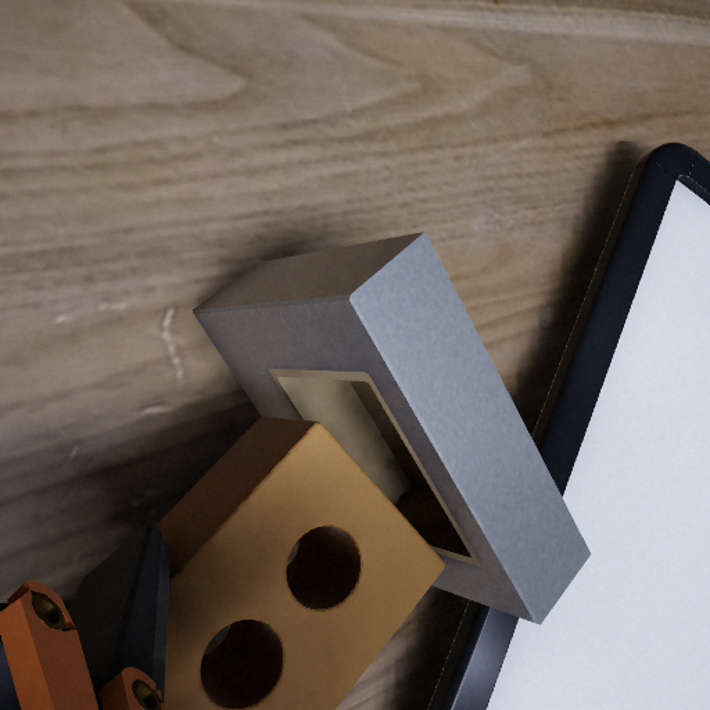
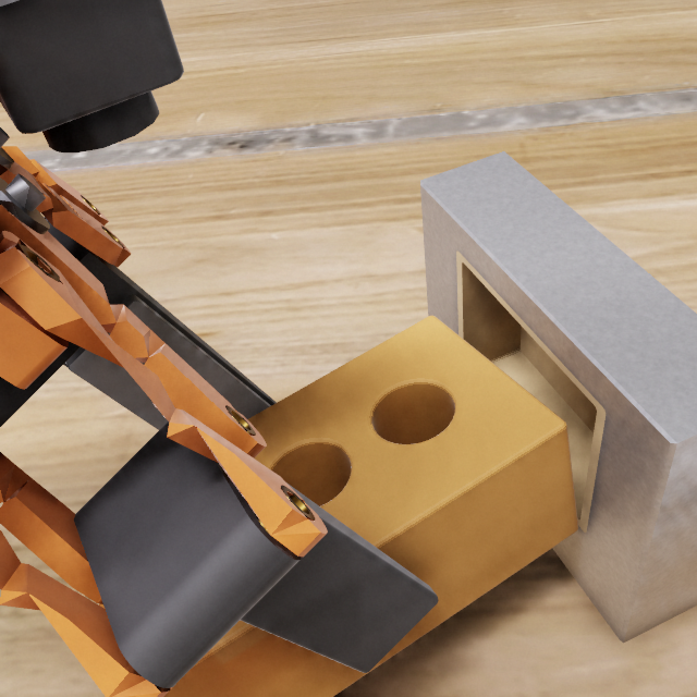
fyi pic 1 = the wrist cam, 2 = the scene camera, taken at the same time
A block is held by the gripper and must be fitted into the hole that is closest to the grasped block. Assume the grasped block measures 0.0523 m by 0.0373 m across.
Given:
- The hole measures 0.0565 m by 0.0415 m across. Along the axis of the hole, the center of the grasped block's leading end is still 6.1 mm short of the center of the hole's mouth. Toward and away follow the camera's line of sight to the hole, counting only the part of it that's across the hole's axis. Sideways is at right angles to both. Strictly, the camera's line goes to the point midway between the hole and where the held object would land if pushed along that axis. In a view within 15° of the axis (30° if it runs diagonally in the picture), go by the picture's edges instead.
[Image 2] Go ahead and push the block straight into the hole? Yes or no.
No. Tilt the block's tail end 8.1 degrees toward the top of the picture, pivoting on its leading end. Roll it 7.1 degrees clockwise, as seen from its tail end. Move the block 5.0 mm toward the top of the picture and 1.7 mm to the near side. Then push it straight in.
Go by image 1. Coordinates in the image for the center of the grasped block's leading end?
(351, 486)
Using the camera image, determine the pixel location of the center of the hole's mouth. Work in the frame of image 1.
(370, 464)
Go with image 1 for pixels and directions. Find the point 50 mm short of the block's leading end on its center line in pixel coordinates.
(218, 638)
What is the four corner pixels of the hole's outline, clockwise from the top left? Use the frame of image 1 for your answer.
(275, 376), (367, 381), (472, 558), (373, 528)
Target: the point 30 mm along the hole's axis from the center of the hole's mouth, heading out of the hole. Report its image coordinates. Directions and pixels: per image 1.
(291, 545)
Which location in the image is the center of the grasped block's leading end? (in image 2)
(504, 416)
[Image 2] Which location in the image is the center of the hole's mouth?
(519, 388)
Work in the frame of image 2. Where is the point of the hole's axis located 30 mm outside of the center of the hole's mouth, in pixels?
(410, 433)
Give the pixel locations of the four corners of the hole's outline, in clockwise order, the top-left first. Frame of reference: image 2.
(461, 260), (597, 408), (580, 521), (464, 373)
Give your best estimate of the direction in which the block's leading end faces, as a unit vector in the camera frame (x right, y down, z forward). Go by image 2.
[0.85, -0.48, 0.23]
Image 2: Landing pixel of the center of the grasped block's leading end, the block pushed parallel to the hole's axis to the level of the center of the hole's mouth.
(525, 407)
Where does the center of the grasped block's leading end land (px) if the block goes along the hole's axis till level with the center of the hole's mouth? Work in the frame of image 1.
(366, 471)
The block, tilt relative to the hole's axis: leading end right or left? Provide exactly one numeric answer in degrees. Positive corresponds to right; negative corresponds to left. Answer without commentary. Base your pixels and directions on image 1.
-3.2
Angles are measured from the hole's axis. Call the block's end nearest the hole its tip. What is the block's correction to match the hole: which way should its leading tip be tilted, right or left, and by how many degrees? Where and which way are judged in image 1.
Right, 3.2 degrees
